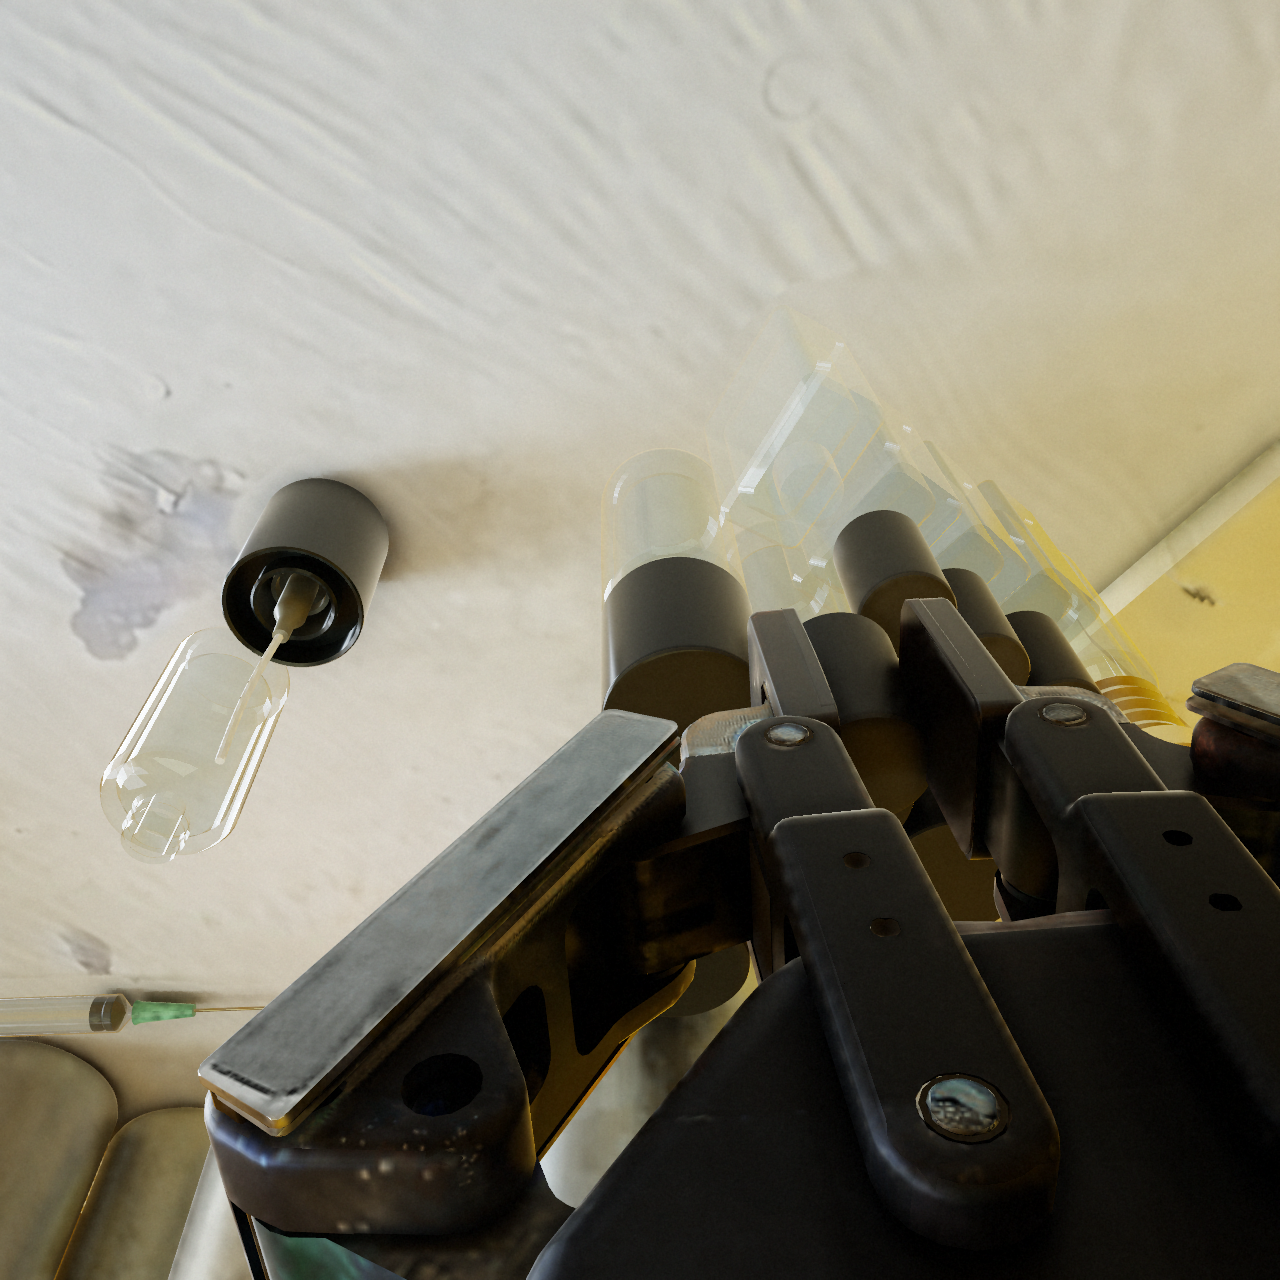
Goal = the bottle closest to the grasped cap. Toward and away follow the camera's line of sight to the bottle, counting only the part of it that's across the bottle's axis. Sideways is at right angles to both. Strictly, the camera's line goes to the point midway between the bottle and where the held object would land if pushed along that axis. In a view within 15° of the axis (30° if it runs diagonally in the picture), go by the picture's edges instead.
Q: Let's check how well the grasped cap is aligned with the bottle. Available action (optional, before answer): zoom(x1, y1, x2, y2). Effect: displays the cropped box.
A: zoom(630, 400, 1050, 820)
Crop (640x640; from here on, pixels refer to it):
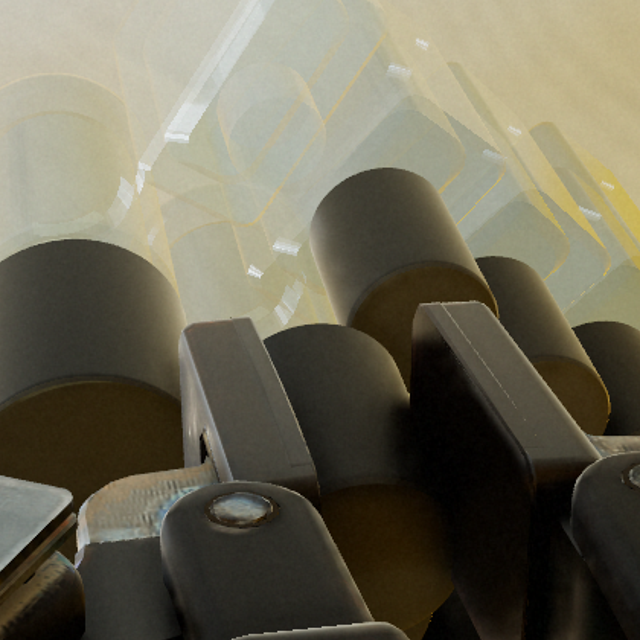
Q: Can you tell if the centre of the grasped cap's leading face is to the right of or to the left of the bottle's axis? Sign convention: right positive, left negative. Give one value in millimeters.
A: -5.9
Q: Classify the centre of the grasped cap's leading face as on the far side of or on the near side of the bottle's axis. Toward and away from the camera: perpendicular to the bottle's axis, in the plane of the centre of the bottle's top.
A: far side
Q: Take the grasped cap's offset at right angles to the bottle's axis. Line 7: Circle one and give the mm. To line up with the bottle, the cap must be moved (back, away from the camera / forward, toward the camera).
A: Forward, toward the camera, 5.2 mm
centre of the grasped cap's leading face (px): (310,401)
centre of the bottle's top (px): (277,142)
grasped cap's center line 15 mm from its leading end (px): (338,485)
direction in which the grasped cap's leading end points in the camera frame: [-0.04, -0.54, 0.84]
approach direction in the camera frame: [-0.03, -0.53, 0.85]
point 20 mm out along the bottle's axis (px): (304,215)
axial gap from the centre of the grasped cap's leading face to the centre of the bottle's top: 49.1 mm
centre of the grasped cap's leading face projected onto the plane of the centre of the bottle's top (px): (244,192)
